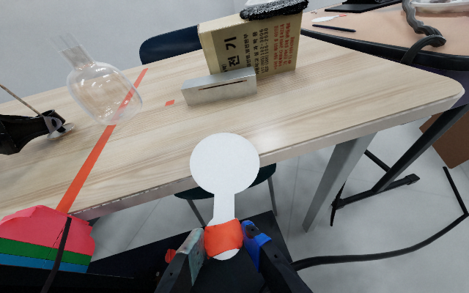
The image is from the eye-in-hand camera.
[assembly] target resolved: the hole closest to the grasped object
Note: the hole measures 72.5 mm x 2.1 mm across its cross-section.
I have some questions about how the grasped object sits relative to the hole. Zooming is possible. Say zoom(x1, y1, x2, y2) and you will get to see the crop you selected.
zoom(100, 30, 360, 290)
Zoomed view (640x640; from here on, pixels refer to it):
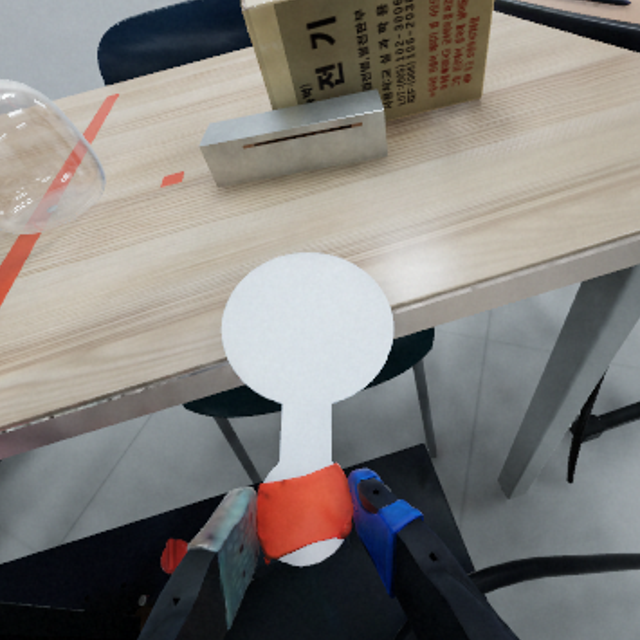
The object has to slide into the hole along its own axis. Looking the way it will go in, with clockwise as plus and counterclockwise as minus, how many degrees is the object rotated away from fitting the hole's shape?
+13°
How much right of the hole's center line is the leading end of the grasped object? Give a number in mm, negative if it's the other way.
7.6
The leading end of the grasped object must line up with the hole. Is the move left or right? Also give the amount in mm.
Left, 7.6 mm
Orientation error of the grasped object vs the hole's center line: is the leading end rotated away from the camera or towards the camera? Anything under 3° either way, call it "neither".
Towards
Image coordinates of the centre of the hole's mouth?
(301, 135)
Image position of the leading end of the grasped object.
(310, 253)
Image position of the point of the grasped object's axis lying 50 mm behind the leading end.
(308, 352)
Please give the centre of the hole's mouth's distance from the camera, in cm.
29.1 cm
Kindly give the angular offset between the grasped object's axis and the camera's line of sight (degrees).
52°
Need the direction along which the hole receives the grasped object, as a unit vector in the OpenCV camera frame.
[-0.03, -0.72, 0.70]
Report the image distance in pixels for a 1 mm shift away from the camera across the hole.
1.4
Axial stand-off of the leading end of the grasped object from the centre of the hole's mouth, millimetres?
Unclear at this size: roughly 125 to 155 mm. A closer look would settle it.
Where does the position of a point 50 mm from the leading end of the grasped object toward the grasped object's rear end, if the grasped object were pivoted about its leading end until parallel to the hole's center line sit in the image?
(308, 339)
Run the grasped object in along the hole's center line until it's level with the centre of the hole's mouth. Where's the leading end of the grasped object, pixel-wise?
(312, 133)
